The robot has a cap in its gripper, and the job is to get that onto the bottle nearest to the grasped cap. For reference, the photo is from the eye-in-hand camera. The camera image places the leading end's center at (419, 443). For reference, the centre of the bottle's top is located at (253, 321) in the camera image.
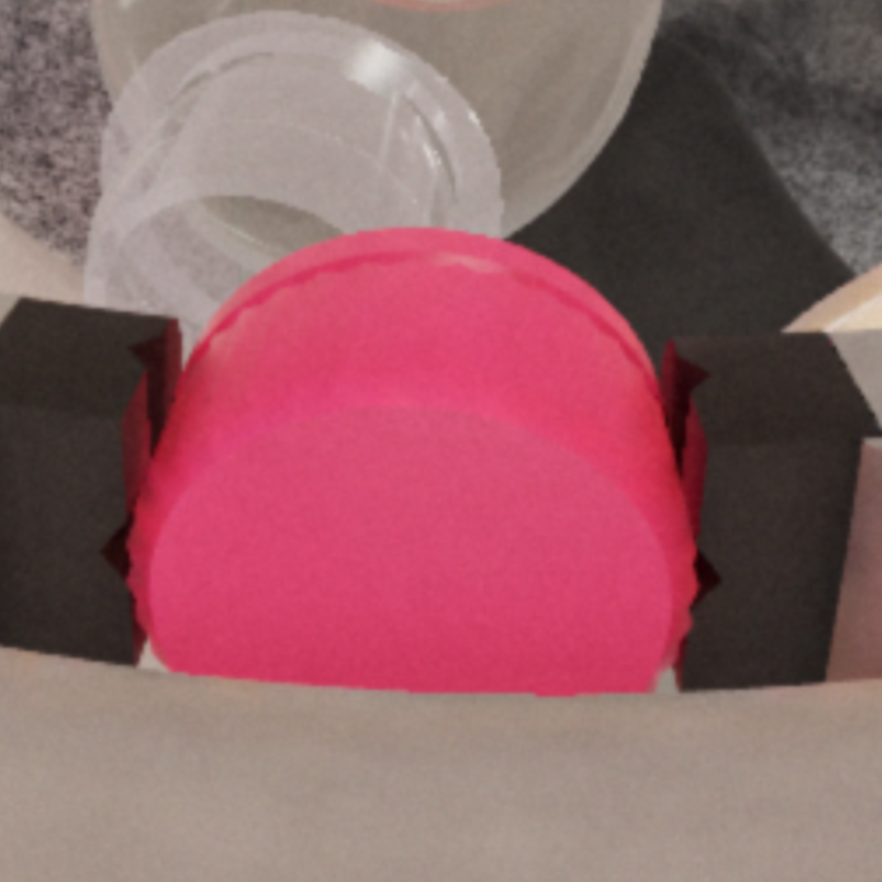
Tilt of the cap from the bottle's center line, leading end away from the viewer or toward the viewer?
Away

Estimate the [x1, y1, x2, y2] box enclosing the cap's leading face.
[176, 228, 663, 626]

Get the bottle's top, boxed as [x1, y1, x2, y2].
[79, 170, 432, 453]

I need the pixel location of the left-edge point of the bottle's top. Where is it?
(80, 270)

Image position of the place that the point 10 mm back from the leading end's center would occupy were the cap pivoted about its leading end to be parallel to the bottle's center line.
(402, 548)

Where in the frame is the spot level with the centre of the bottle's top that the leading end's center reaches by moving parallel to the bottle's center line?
(436, 343)

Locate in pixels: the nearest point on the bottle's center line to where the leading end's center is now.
(219, 417)
